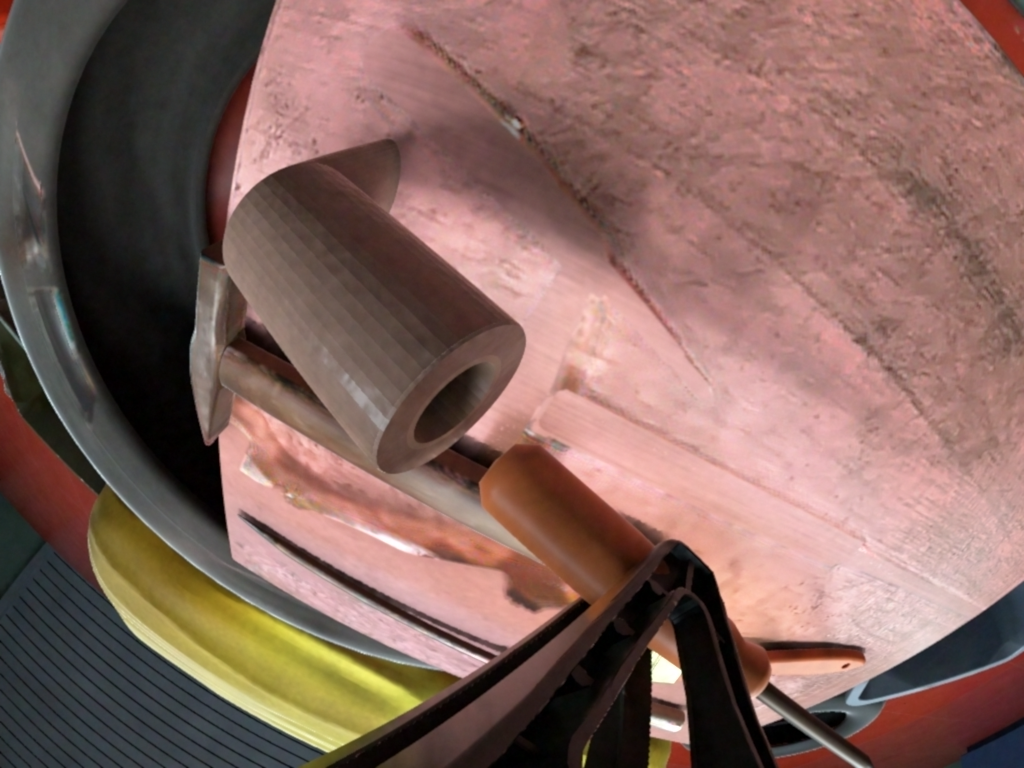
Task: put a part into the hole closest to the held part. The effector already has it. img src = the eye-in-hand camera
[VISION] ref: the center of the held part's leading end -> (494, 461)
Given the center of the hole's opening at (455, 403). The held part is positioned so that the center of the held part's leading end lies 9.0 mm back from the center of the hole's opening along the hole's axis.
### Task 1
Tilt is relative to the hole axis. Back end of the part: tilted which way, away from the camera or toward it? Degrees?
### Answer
Away from the camera, 13°

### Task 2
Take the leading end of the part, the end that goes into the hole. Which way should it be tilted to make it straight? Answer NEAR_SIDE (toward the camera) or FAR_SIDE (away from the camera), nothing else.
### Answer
FAR_SIDE

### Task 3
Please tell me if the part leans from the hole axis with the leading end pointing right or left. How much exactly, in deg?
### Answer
left, 2°

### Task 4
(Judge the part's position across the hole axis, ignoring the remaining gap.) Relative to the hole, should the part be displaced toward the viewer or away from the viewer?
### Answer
Toward the viewer

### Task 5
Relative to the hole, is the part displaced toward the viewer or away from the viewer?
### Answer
Away from the viewer
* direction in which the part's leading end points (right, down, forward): [-0.74, -0.67, 0.06]
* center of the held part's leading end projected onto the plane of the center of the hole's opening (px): (462, 428)
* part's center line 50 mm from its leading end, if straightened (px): (687, 643)
